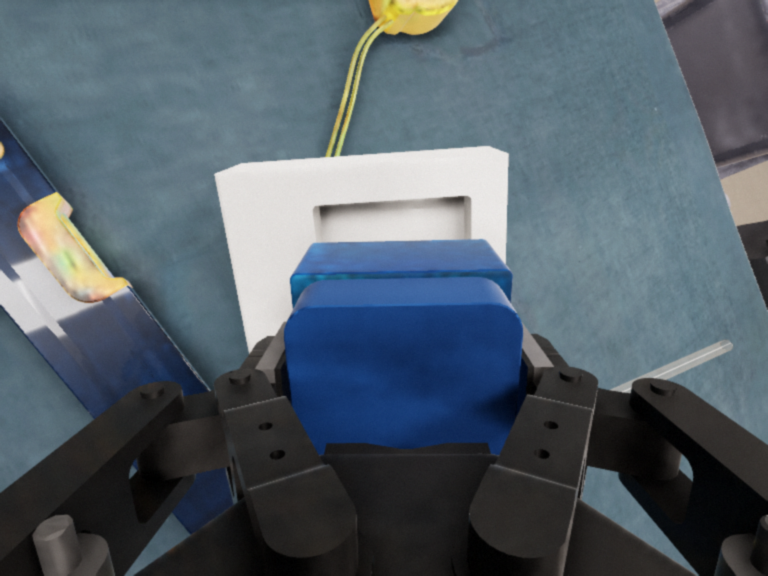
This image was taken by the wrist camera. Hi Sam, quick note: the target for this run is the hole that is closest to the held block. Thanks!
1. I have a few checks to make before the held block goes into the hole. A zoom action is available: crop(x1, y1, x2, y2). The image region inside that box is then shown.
crop(210, 90, 560, 440)
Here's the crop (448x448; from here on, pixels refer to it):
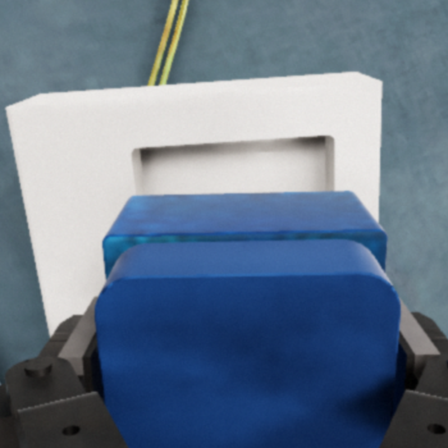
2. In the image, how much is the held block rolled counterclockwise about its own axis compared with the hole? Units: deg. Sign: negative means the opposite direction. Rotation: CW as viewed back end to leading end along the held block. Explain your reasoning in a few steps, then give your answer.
Across its leading end, its midline runs from (135, 300) to (351, 296)
Matched to the hole, that would run from (135, 304) to (351, 292)
So it's rolled about 2° clockwise
=> -2
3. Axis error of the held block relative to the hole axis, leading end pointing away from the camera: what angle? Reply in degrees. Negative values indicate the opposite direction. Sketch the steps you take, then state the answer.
If it were straight, the held block would be seen about 25° from end-on
It's seen about 24° from end-on
Its back end leans 25 - 24 = 1° towards the camera, so its leading end points away from the camera
=> +1
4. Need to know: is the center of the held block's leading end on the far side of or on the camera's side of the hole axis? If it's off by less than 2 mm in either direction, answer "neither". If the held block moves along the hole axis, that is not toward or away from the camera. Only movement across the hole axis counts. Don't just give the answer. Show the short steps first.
Leading end at (243, 298), hole at (238, 237)
Gap along the axis ≈ 28.1 mm
Pushed straight in, it lands at (240, 262)
Its miss has a component of 24.4 px away from the camera
Scale that way ≈ 2.83 px/mm
Offset = 24.4 / 2.83 = 8.6 mm
=> far side
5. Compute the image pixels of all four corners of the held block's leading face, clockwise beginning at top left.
(126, 195), (357, 190), (346, 390), (142, 393)
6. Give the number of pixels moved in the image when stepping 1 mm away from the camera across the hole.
2.9
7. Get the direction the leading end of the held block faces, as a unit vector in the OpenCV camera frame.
[0.01, -0.34, 0.94]
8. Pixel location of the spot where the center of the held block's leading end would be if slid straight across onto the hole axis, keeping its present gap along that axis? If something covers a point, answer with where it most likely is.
(240, 271)
